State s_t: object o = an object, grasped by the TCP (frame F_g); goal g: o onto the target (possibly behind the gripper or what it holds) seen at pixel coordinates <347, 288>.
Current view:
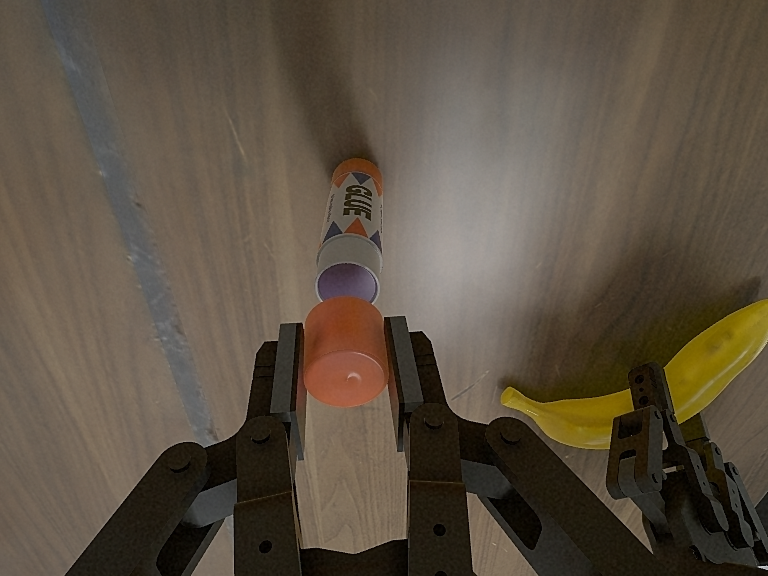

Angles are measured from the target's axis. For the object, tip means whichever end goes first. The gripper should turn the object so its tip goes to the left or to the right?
So the tip goes to the right.
